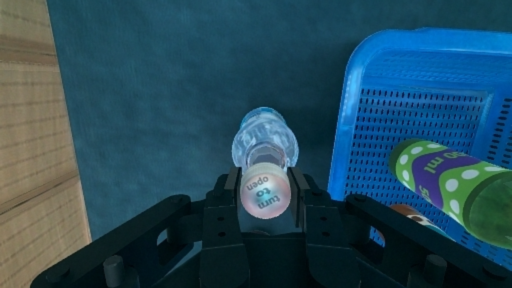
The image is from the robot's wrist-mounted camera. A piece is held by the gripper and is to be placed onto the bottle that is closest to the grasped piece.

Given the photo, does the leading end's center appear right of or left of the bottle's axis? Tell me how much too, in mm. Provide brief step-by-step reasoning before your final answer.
Leading end at [264, 185], bottle at [266, 168]
Gap along the axis ≈ 25.2 mm
Pushed straight on, it lands at [264, 171]
Its miss has a component of 2.4 px left
Scale that way ≈ 1.36 px/mm
Offset = 2.4 / 1.36 = 1.8 mm
Answer: Left, 1.8 mm
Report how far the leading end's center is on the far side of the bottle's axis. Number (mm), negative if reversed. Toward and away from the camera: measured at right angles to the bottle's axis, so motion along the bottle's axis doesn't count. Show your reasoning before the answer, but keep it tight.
Leading end at [264, 185], bottle at [266, 168]
Gap along the axis ≈ 25.2 mm
Pushed straight on, it lands at [264, 171]
Its miss has a component of 2.6 px farther from the camera
Scale that way ≈ 1.28 px/mm
Offset = 2.6 / 1.28 = 2.0 mm
Answer: +2.0
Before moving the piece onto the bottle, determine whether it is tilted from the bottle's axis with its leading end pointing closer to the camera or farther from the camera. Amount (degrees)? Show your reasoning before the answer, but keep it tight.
Leading end at [264, 185]
10 mm back along its center line: [265, 191]
If it were straight, that would be at [265, 191]
The difference has a component of 0.2 px closer to the camera
At about 1.54 px/mm, that's 0.2 / 1.54 = 0.1 mm
Its rear end leans asin(0.1 / 10) = 1° that way, so its leading end points farther from the camera
Answer: Farther, 1°
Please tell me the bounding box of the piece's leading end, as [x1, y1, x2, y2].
[240, 161, 288, 207]
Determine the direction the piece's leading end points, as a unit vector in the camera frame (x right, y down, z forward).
[0.00, -0.23, 0.97]
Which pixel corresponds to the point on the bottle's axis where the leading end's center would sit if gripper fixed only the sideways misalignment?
[267, 181]
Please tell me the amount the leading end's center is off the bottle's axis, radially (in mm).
2.7 mm
